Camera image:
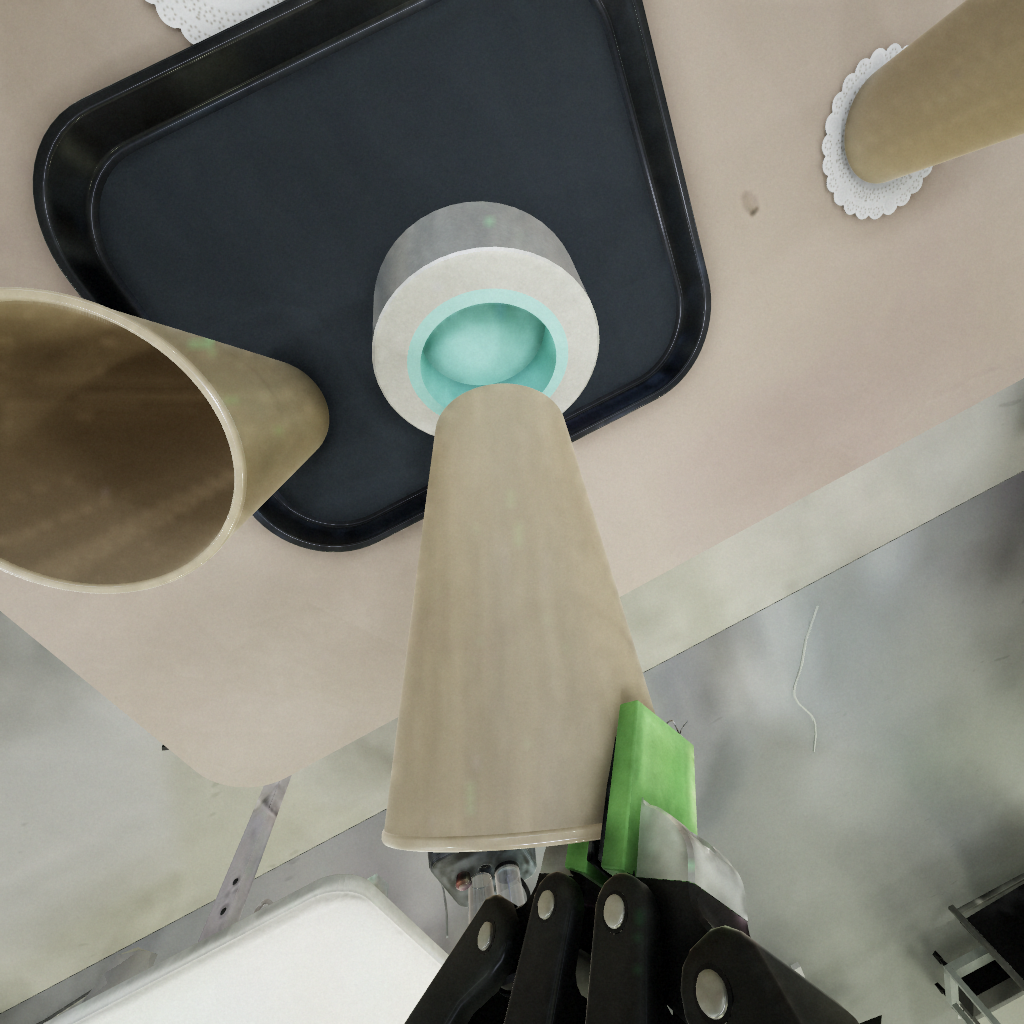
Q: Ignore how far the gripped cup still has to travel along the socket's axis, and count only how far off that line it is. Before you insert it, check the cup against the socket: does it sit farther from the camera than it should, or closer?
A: Farther
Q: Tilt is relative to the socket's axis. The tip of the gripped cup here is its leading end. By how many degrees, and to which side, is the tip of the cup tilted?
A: 5° to the right
